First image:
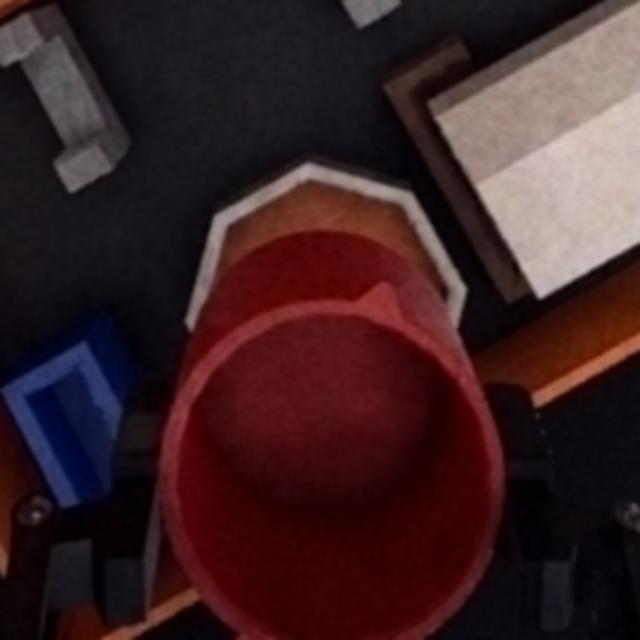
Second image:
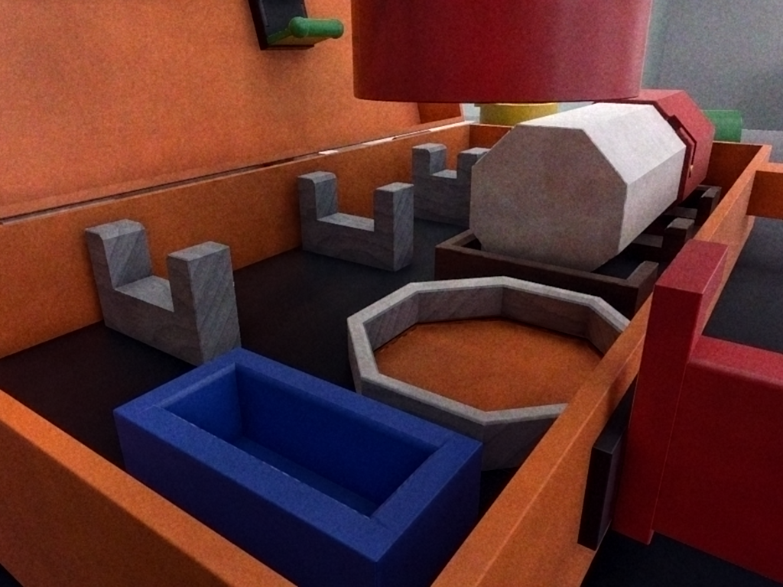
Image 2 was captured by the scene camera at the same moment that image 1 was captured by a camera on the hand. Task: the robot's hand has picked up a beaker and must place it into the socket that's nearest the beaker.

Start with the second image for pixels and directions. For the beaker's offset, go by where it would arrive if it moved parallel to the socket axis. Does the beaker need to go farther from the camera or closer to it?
Closer to the camera, by 4.4 mm.

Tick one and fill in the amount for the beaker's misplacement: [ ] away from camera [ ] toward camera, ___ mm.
Away from camera, 4.4 mm

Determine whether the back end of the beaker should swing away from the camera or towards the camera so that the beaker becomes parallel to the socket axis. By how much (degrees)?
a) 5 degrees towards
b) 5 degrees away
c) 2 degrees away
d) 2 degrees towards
d
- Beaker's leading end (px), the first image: [324, 371]
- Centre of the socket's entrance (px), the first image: [325, 306]
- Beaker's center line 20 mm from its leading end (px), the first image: [326, 416]
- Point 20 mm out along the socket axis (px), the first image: [326, 339]
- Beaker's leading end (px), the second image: [491, 96]
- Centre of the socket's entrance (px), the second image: [497, 331]
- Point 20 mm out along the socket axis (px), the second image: [502, 248]
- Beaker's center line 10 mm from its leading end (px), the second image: [493, 43]
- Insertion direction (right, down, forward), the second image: [0.01, 0.92, 0.39]
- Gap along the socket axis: 50.8 mm
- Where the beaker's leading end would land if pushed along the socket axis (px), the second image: [478, 321]
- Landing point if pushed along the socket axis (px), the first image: [321, 281]
